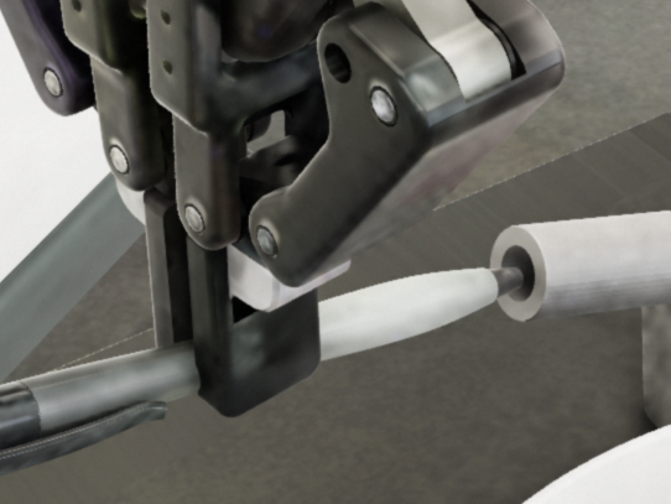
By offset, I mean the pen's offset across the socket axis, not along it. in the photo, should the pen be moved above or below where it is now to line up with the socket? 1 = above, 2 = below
1
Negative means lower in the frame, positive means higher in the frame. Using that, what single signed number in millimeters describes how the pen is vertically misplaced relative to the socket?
-1 mm
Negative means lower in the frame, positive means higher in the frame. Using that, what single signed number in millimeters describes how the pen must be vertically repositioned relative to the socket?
+1 mm
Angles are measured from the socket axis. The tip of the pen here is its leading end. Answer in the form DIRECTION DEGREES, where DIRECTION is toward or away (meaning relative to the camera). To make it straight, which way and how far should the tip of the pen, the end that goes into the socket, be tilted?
toward 8
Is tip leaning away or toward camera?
away
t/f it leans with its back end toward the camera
true
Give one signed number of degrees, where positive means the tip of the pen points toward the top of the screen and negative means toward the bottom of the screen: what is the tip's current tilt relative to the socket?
7
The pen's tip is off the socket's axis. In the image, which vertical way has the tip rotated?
Up
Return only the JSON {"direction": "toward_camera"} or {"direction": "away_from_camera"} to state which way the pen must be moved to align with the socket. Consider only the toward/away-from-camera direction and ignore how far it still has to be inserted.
{"direction": "away_from_camera"}
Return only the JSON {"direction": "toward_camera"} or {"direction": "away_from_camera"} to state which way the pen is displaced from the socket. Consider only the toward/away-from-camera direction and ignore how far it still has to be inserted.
{"direction": "toward_camera"}
